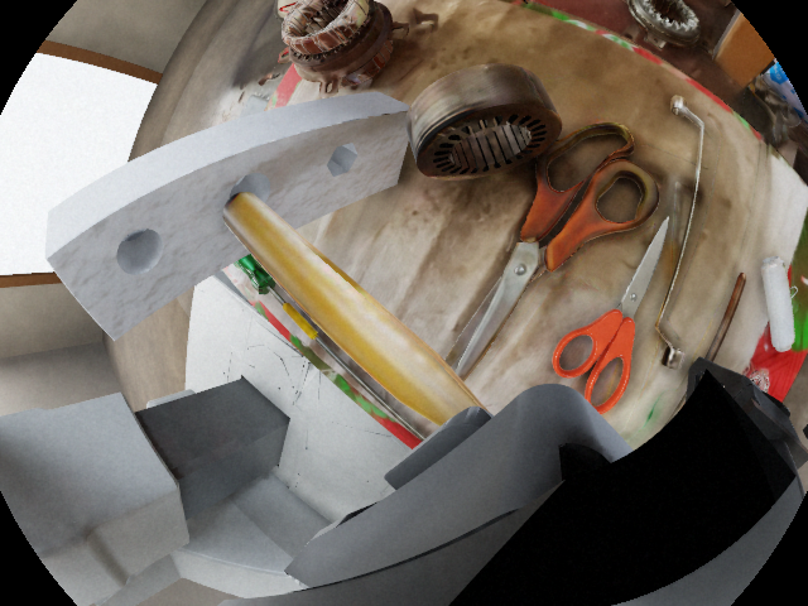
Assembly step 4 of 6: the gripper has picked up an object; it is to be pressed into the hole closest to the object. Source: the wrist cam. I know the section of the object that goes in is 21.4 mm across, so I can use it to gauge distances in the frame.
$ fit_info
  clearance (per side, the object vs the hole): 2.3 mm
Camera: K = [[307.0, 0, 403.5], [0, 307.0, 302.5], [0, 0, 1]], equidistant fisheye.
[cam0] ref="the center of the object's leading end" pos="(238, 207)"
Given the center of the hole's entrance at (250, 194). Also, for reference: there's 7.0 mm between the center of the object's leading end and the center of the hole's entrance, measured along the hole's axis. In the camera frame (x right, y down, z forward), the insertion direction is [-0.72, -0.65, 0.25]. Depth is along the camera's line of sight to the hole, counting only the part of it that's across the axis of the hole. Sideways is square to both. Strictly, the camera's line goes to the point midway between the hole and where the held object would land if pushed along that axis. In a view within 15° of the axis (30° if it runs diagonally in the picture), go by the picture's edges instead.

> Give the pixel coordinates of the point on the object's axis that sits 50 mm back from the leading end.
(292, 264)

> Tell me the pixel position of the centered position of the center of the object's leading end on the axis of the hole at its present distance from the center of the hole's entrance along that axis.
(256, 200)

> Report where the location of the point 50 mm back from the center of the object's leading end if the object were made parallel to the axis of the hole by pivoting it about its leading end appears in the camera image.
(290, 264)

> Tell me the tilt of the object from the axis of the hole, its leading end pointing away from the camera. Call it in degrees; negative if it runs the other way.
-1

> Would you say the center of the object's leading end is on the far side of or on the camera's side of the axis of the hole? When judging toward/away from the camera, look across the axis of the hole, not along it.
camera's side

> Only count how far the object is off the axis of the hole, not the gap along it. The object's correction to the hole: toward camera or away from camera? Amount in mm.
Away from camera, 5.8 mm.

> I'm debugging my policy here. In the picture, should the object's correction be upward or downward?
Upward

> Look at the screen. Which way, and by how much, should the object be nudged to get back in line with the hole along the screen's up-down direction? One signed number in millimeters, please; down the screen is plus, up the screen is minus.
-8.9 mm

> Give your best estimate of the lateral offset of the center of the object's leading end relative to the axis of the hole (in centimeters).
1.06 cm

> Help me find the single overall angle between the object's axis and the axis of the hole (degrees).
2°
